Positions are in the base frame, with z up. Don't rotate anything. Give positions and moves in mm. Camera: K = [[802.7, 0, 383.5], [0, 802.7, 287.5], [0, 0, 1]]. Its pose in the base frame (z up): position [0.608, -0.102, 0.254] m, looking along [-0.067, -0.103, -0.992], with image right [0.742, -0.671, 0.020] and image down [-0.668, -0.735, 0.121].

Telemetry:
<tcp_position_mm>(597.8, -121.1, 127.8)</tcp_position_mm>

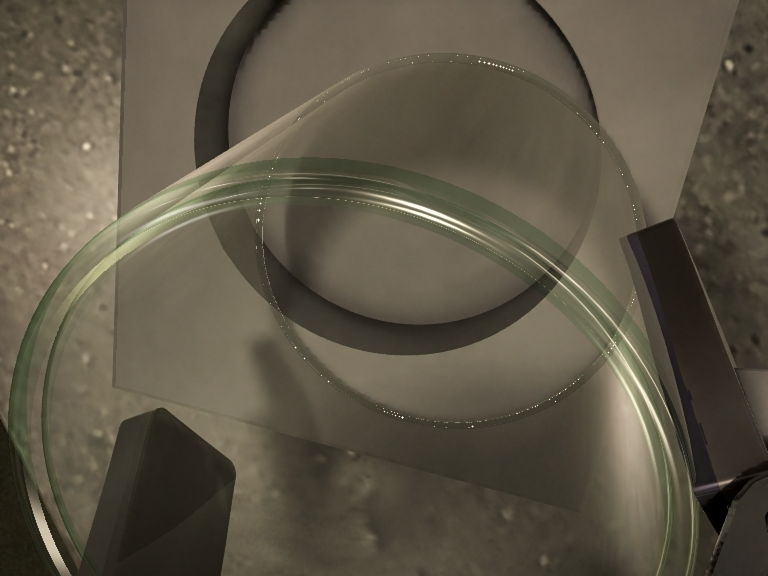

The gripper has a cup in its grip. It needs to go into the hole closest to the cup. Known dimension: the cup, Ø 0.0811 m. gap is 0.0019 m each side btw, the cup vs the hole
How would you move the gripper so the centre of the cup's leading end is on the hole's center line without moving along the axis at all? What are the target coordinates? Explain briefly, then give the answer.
Now at (597.8, -121.1, 127.8)
Move by (3.3, 21.4, 1.2)
x: 597.8 + 3.3 = 601.1
y: -121.1 + 21.4 = -99.7
z: 127.8 + 1.2 = 129.0
=> (601.1, -99.7, 129.0)
